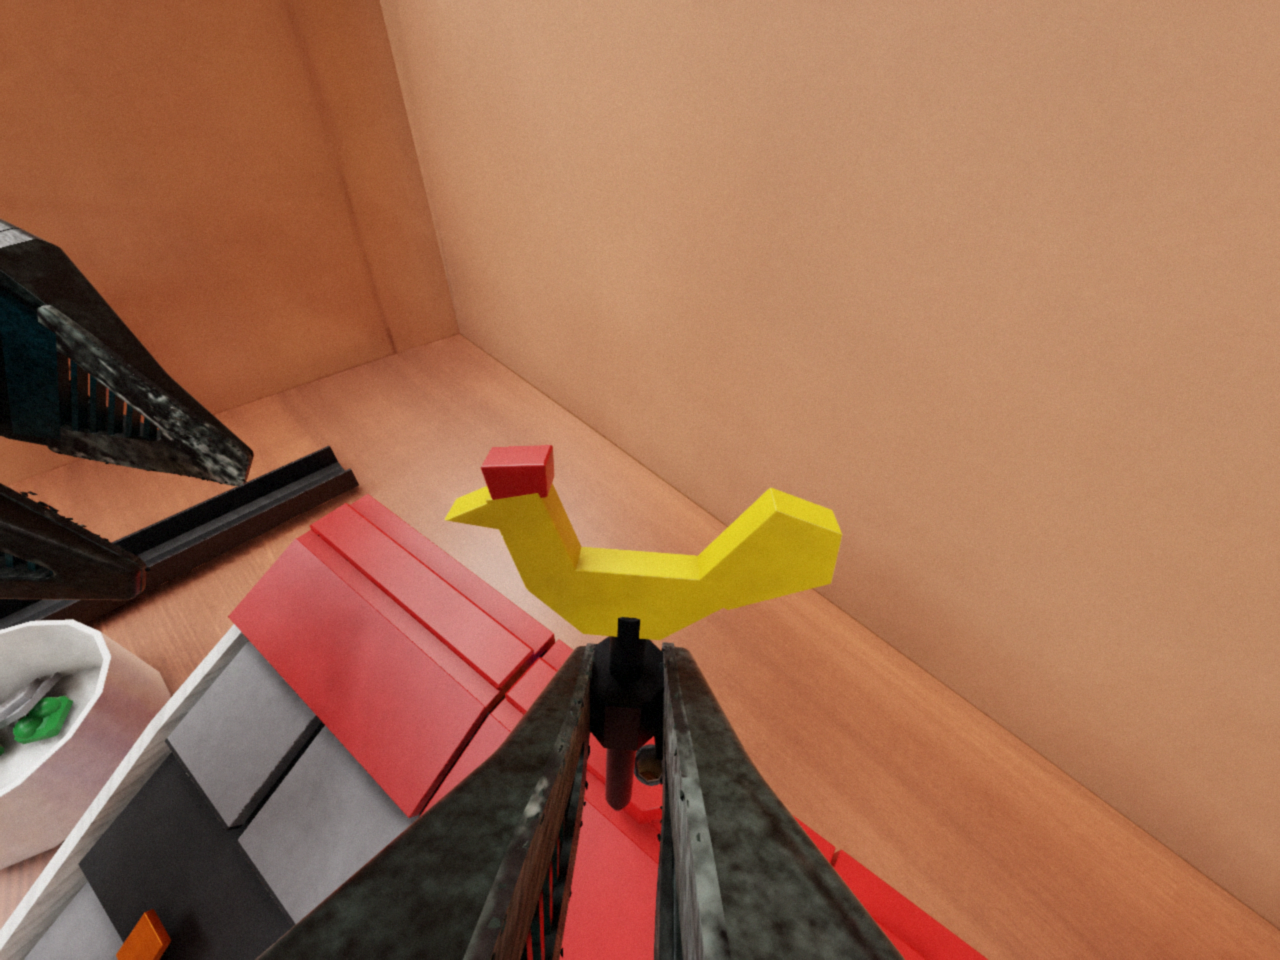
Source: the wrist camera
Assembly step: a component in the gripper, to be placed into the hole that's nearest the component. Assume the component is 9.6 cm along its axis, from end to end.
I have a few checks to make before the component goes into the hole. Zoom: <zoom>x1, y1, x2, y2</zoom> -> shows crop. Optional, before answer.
<zoom>440, 690, 710, 960</zoom>
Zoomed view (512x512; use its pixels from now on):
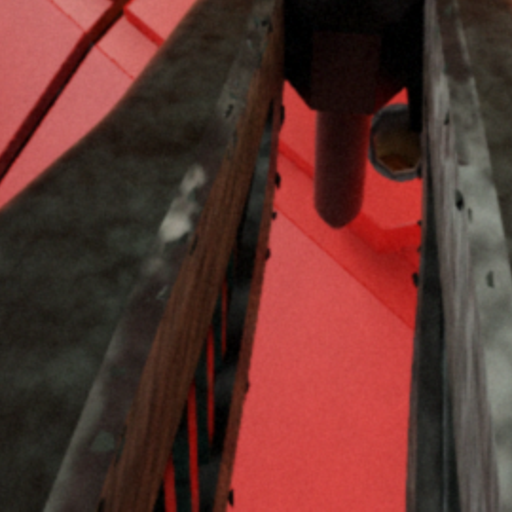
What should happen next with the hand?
Swing the component's upper end 9° down in the image, pivoting on its leading end. Move the component 0.010 m right and 0.016 m up in the image. Then push it straight in.
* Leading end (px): (337, 219)
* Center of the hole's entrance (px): (400, 141)
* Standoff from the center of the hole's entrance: 0.026 m
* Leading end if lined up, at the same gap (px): (411, 82)
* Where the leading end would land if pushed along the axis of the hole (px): (334, 264)
